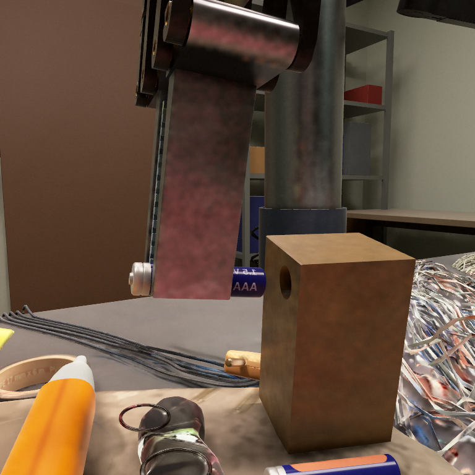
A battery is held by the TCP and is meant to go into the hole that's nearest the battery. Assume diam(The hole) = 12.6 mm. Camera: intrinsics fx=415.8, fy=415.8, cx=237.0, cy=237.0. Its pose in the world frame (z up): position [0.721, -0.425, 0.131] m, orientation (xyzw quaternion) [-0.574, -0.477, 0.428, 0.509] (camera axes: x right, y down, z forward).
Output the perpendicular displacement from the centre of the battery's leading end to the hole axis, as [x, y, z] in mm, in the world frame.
[-6.0, -0.3, -1.9]
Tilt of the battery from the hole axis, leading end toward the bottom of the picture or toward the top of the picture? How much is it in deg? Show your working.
Leading end at (261, 282)
30 mm back along its center line: (175, 279)
If it were straight, that would be at (173, 287)
The difference has a component of 7.5 px toward the top of the picture
At about 3.08 px/mm, that's 7.5 / 3.08 = 2.4 mm
Its rear end leans asin(2.4 / 30) = 5° that way, so its leading end points toward the bottom of the picture
=> 5 degrees down
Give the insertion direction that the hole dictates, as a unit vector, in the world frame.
[-0.05, 1.00, 0.00]
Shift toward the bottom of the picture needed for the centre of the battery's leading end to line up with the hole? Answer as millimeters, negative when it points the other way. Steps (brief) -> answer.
Leading end at (261, 282), hole at (285, 282)
Gap along the axis ≈ 11.0 mm
Pushed straight in, it lands at (291, 280)
Its miss has a component of 1.2 px toward the top of the picture
Scale that way ≈ 2.8 px/mm
Offset = 1.2 / 2.8 = 0.4 mm
=> 0.4
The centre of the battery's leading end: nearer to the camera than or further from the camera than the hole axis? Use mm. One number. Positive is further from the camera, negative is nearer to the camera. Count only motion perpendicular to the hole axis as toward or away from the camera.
-6.3
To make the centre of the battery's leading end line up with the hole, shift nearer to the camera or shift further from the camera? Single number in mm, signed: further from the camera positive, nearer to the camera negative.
6.3
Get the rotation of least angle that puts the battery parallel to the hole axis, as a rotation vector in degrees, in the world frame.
[6, 0, -6]
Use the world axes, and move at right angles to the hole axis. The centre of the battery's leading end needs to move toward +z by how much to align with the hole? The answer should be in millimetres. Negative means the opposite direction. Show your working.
Move toward the bottom of the picture ≈ 0.4 mm, along [0.23, 0.01, -0.97]
Move further from the camera ≈ 6.3 mm, along [-0.97, -0.05, -0.23]
z: 0.4 × -0.97 + 6.3 × -0.23 = -1.8 mm
=> -1.8
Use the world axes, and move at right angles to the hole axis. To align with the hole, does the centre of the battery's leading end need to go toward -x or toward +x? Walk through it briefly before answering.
Move toward the bottom of the picture ≈ 0.4 mm, along [0.23, 0.01, -0.97]
Move further from the camera ≈ 6.3 mm, along [-0.97, -0.05, -0.23]
x: 0.4 × 0.23 + 6.3 × -0.97 = -6.0 mm
=> -x
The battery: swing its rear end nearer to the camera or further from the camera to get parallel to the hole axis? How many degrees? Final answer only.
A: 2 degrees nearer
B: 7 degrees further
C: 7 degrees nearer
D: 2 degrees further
B
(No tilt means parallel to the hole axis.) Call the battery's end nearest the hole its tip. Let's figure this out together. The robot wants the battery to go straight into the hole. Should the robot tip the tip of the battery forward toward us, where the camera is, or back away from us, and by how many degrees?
Forward toward us, 7 degrees.
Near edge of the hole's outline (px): (291, 282)
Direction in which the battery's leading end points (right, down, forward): [0.94, 0.06, 0.33]
